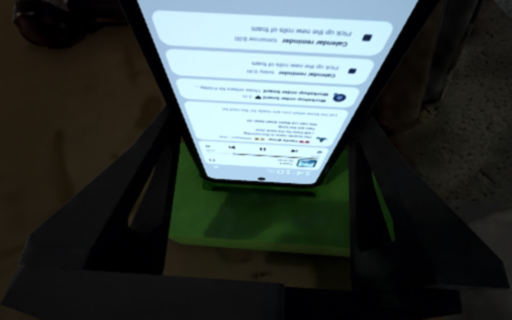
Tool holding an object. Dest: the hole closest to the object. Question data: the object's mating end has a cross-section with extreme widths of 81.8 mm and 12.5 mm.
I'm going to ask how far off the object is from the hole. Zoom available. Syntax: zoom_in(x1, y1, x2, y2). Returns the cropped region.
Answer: zoom_in(90, 0, 360, 270)
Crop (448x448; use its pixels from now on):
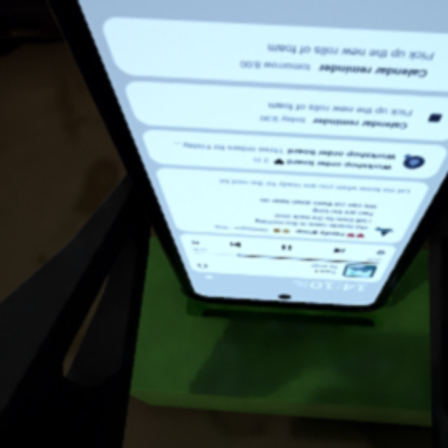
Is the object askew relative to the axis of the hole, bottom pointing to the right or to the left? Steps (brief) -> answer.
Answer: Bottom at [284, 297]
50 mm back along its center line: [287, 240]
If it were straight, that would be at [278, 241]
The difference has a component of 9.2 px to the right
At about 3.13 px/mm, that's 9.2 / 3.13 = 2.9 mm
Its top leans asin(2.9 / 50) = 3° that way, so its bottom points to the left
So: left
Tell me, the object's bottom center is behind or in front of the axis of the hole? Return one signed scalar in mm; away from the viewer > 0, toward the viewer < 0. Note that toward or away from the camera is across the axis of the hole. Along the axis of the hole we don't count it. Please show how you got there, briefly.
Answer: Bottom at [284, 297], hole at [284, 306]
Gap along the axis ≈ 2.6 mm
Pushed straight in, it lands at [284, 299]
Its miss has a component of 6.9 px away from the viewer
Scale that way ≈ 2.25 px/mm
Offset = 6.9 / 2.25 = 3.1 mm
So: +3.1
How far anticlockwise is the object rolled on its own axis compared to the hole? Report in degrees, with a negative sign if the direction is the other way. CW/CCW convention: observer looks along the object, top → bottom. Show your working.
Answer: Across its bottom, its midline runs from [203, 292] to [365, 301]
Matched to the hole, that would run from [203, 291] to [365, 303]
So it's rolled about 1° anticlockwise
So: +1
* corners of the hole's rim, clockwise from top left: [189, 286], [384, 296], [384, 327], [184, 315]
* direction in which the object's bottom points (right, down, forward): [0.00, 0.42, 0.91]
